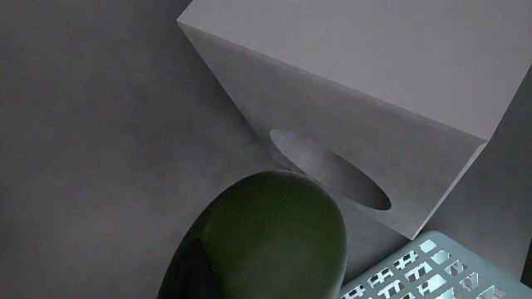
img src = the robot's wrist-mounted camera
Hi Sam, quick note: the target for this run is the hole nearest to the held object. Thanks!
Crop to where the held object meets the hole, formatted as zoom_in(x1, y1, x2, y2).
zoom_in(210, 19, 490, 299)
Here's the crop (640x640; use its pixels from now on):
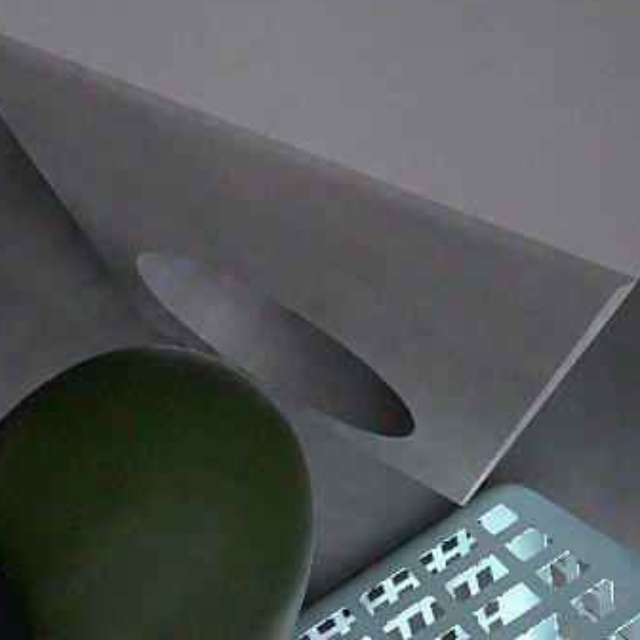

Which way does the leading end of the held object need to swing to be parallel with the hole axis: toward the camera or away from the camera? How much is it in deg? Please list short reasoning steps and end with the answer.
If it were straight, the held object would be seen about 79° from end-on
It's seen about 85° from end-on
Its rear end leans 85 - 79 = 6° away from the camera, so its leading end points toward the camera
Final answer: Away, 6°

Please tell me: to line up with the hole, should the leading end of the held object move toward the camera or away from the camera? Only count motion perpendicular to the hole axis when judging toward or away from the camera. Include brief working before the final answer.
Leading end at (239, 371), hole at (265, 347)
Gap along the axis ≈ 8.4 mm
Pushed straight in, it lands at (263, 335)
Its miss has a component of 9.1 px toward the camera
Scale that way ≈ 1.22 px/mm
Offset = 9.1 / 1.22 = 7.5 mm
Final answer: Away

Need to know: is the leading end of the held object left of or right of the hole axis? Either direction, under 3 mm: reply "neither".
neither

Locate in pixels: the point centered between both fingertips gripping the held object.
(85, 558)

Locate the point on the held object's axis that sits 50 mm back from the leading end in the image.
(86, 601)

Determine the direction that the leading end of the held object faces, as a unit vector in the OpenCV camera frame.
[0.56, -0.82, 0.09]

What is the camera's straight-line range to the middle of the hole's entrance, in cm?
14.4 cm

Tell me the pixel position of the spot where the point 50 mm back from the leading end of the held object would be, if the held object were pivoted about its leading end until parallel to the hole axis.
(84, 607)
